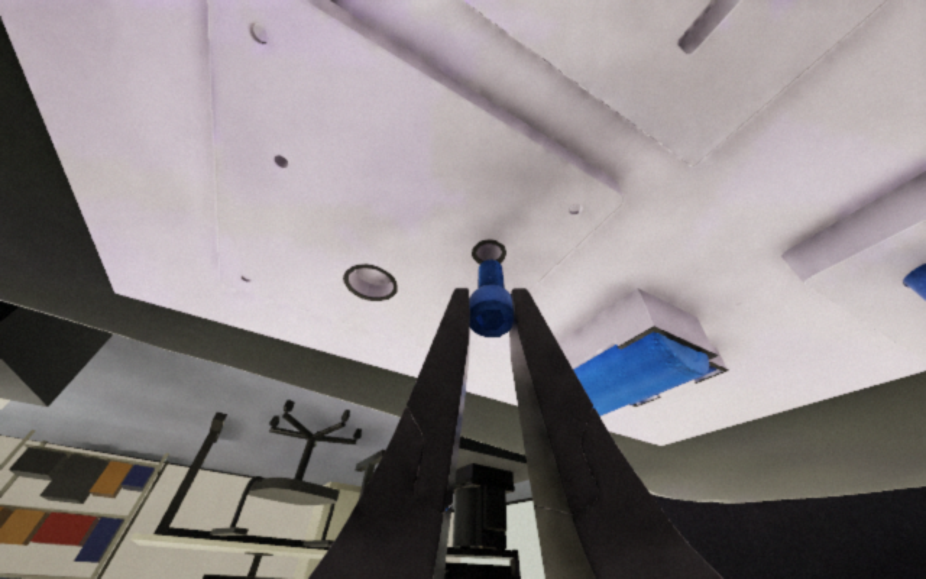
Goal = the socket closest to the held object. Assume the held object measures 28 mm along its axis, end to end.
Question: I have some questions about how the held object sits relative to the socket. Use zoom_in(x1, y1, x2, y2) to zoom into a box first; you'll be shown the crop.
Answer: zoom_in(430, 190, 600, 360)
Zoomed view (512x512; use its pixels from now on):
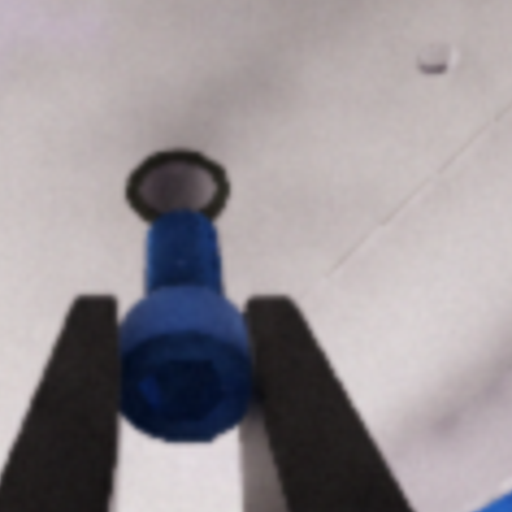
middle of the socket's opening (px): (177, 191)
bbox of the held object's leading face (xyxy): [145, 207, 218, 271]
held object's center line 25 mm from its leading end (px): (184, 371)
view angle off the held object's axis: 29 degrees
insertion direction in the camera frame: [0.04, -0.75, 0.66]
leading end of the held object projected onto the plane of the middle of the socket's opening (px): (181, 192)
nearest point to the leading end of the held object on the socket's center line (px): (178, 239)
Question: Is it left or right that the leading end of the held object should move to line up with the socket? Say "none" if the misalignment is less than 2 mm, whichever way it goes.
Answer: none
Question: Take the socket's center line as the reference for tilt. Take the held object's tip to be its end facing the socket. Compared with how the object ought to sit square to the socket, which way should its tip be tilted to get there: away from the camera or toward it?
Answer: Toward it
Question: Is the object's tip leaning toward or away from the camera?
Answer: It's leaning away from the camera.
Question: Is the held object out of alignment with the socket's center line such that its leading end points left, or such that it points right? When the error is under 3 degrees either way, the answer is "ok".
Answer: ok
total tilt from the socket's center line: 16 degrees
